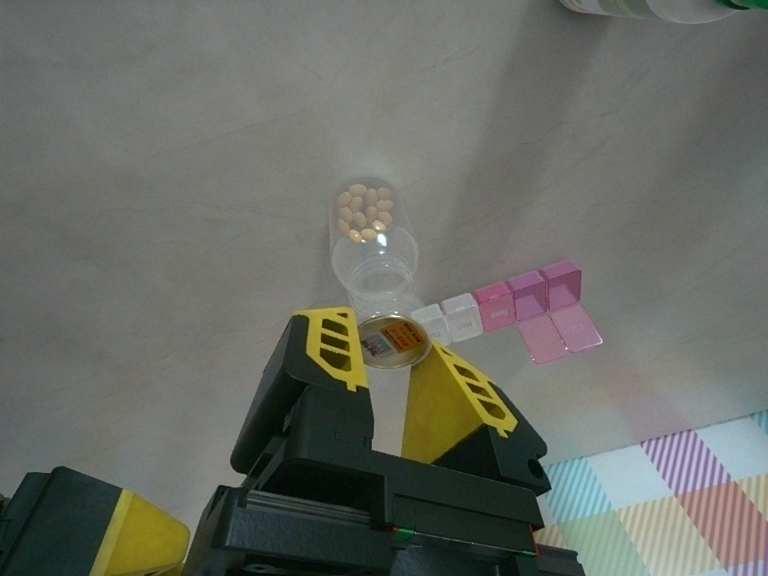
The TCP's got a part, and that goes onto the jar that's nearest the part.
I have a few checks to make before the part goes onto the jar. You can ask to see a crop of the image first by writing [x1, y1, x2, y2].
[320, 240, 450, 370]
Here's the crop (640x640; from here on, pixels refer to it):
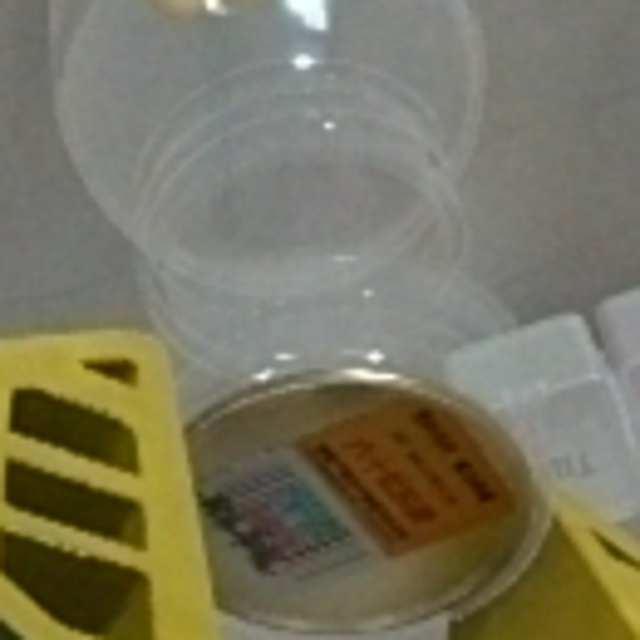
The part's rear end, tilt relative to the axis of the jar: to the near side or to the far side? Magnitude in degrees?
Near side, 1°
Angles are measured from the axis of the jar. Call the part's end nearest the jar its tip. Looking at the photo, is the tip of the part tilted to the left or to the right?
To the right.
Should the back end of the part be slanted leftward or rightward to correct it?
It should be slanted rightward.
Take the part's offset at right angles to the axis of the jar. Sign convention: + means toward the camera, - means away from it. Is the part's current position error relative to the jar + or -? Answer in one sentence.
The error is -.
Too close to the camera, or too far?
Too far.
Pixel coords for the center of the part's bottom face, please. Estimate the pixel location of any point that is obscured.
[334, 397]
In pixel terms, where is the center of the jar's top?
[311, 277]
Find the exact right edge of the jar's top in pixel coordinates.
[471, 244]
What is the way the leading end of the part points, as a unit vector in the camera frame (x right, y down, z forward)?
[-0.03, -0.64, 0.77]
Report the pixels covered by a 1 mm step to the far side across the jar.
7.3
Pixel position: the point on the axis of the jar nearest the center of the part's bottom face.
[333, 385]
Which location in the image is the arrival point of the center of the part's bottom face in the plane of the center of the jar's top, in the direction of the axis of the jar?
[312, 288]
